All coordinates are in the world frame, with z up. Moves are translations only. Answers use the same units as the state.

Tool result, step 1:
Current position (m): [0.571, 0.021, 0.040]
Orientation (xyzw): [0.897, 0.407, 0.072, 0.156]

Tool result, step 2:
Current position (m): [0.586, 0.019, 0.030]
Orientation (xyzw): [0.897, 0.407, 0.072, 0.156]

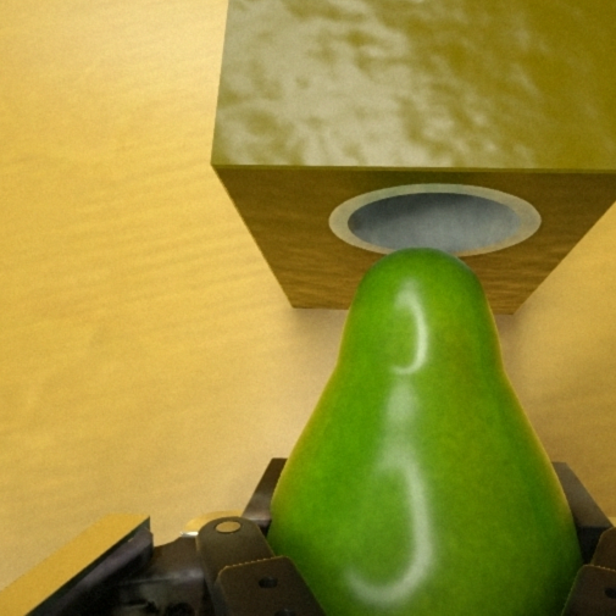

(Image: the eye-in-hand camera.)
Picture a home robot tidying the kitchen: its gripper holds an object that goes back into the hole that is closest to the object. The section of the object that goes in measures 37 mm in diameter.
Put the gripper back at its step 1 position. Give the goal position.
[0.571, 0.021, 0.040]
